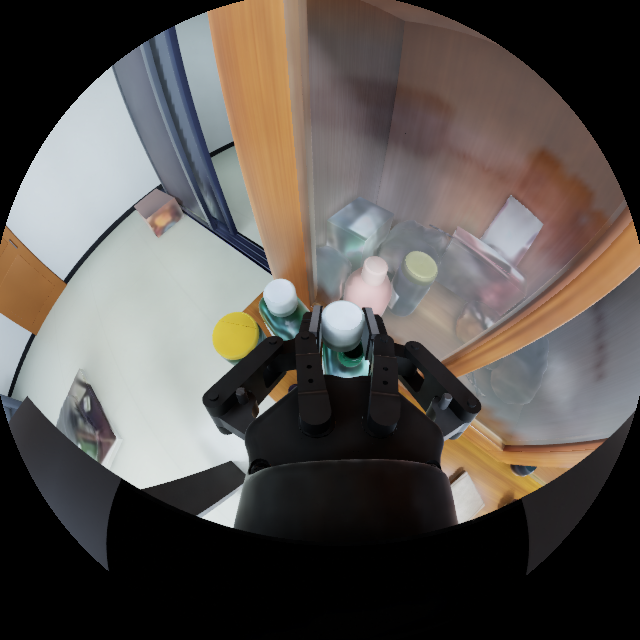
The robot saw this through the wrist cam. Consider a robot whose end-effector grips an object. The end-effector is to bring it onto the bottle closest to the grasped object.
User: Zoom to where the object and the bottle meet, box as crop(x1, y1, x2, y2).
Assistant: crop(290, 280, 390, 380)
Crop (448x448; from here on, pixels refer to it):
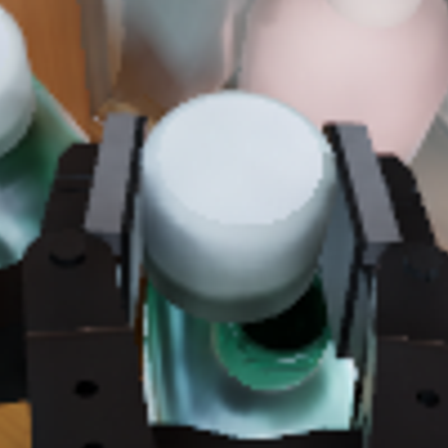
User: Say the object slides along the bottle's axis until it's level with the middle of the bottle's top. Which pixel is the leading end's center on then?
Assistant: (223, 276)
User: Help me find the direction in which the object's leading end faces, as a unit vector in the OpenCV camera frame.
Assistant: [0.00, 0.60, 0.80]
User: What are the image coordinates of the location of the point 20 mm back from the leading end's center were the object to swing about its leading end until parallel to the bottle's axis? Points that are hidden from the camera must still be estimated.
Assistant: (239, 197)
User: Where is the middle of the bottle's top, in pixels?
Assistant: (282, 304)
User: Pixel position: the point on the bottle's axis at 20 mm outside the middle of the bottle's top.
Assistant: (297, 268)
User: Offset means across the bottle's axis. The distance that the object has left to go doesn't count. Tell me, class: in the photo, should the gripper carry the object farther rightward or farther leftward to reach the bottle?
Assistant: It should carry it farther rightward.
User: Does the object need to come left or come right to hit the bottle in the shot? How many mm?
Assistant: Right, 12 mm
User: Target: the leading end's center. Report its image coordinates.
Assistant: (229, 244)
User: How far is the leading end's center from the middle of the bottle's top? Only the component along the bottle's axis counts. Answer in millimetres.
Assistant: Unclear at this size: about 2 to 21 mm. A closer look would help.
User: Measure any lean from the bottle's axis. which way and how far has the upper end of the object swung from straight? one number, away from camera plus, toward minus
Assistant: +12°
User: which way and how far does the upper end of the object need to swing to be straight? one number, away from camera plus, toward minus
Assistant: -12°
